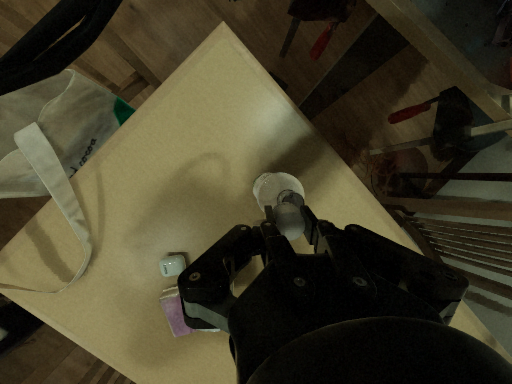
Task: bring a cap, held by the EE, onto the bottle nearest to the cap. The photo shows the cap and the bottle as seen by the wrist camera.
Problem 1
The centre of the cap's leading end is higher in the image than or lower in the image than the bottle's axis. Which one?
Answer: Lower
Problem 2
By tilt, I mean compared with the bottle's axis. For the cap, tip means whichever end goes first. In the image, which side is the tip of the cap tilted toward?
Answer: Right
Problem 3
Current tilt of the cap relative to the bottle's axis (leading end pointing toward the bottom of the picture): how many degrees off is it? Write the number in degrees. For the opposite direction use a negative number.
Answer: -7
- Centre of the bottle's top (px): (293, 204)
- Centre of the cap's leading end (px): (284, 216)
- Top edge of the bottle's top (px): (293, 192)
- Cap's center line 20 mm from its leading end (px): (288, 225)
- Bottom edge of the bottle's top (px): (292, 215)
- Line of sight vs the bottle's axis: 21°
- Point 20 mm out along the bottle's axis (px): (299, 208)
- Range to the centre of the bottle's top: 18.1 cm
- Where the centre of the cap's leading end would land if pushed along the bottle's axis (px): (283, 215)
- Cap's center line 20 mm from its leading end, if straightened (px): (290, 222)
